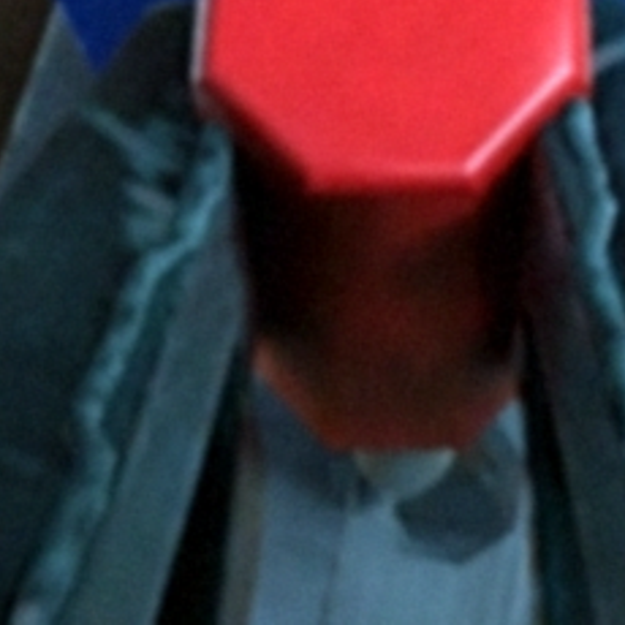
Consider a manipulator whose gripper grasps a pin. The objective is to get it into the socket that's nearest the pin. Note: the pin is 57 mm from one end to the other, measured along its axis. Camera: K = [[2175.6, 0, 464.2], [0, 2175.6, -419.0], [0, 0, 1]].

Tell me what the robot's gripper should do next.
Shift the pin 2.5 mm right. Then slide it straight in.
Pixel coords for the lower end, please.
(404, 476)
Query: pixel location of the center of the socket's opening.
(446, 480)
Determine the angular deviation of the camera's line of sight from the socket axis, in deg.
15 degrees
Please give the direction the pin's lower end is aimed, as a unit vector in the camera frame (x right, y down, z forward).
[-0.01, 0.64, 0.77]
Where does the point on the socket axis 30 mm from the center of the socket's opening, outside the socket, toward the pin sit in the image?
(446, 303)
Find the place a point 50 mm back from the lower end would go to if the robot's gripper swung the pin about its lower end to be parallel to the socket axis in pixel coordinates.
(384, 121)
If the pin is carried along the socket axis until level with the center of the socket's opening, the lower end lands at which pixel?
(404, 487)
